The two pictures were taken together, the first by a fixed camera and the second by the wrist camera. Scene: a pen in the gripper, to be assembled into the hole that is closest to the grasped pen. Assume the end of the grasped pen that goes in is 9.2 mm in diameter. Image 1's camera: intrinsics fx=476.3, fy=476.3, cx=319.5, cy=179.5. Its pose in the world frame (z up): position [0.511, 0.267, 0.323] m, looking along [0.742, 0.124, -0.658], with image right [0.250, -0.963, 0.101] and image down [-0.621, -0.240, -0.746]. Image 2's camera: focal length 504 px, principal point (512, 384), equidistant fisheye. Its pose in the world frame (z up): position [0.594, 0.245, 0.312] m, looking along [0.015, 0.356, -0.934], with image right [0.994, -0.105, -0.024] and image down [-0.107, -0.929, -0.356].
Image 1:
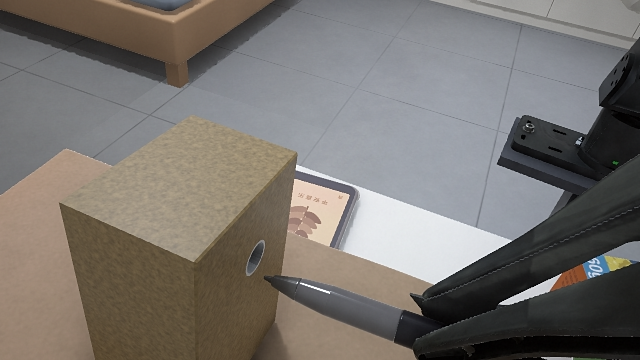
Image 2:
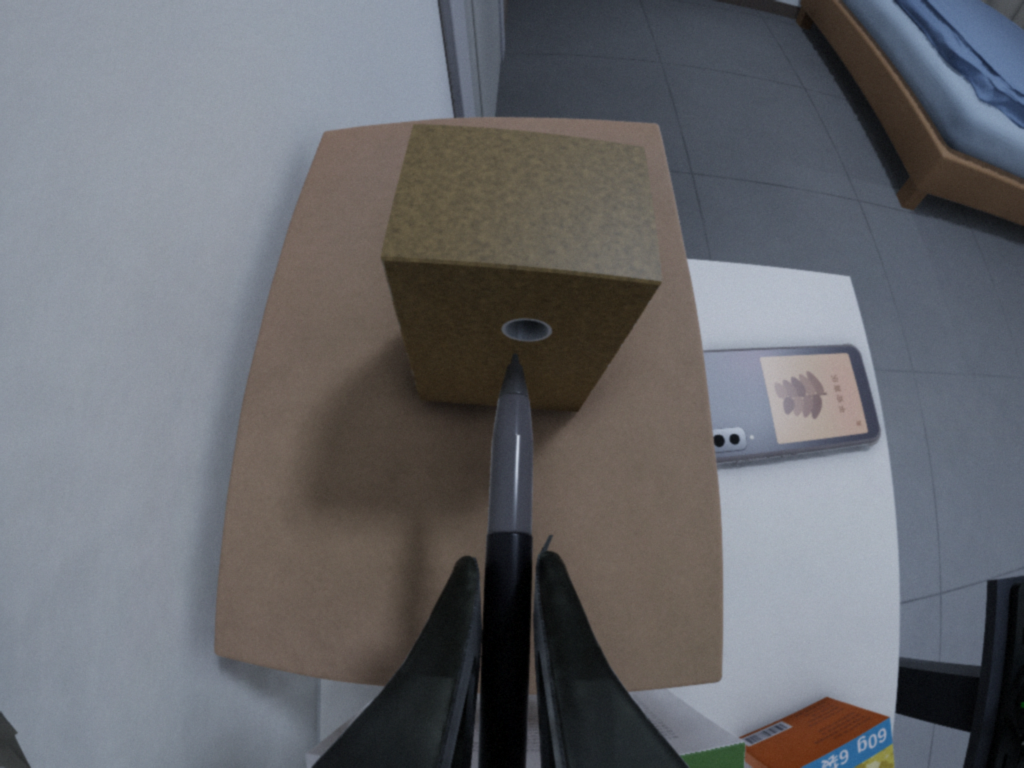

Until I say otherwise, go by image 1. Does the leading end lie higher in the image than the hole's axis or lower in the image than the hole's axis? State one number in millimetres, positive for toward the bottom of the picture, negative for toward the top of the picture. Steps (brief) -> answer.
Leading end at (263, 276), hole at (255, 257)
Gap along the axis ≈ 4.3 mm
Pushed straight in, it lands at (251, 271)
Its miss has a component of 14.3 px toward the bottom of the picture
Scale that way ≈ 3.3 px/mm
Offset = 14.3 / 3.3 = 4.3 mm
So: 4.3

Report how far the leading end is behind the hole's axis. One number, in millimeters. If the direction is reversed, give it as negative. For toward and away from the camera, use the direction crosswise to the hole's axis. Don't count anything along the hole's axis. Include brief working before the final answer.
Image 1: leading end at (263, 276), hole at (255, 257)
Image 2: leading end at (515, 353), hole at (526, 330)
Let g be the gap along the axis, d the offset away from image 1's camera, and s the offset downward in image 1
s ≈ 4.3 mm
In image 1 it looks 4.6 mm out along the axis: 0.95 g + 0.3 d = 4.6
In image 2 it looks -2.5 mm across the axis (right is positive): 0.58 d - 0.81 s = -2.5
Solving: g = 4.3 mm, d = 1.7 mm
So: 1.7

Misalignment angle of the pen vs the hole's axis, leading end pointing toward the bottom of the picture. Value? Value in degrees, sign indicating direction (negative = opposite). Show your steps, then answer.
Leading end at (263, 276)
30 mm back along its center line: (355, 310)
If it were straight, that would be at (353, 316)
The difference has a component of 6.1 px toward the top of the picture
At about 3.5 px/mm, that's 6.1 / 3.5 = 1.7 mm
Its tail end leans asin(1.7 / 30) = 3° that way, so its leading end points toward the bottom of the picture
So: 3

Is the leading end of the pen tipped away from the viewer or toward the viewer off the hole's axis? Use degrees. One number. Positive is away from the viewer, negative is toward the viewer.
2
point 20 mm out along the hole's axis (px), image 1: (314, 282)
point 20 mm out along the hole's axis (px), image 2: (522, 411)
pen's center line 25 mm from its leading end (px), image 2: (512, 453)
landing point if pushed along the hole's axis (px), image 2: (516, 337)

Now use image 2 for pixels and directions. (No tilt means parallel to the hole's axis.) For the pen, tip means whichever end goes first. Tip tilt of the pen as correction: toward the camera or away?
As correction, the tip should be tilted 4° toward the camera.

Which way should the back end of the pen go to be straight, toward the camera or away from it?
Away from the camera, by 4°.
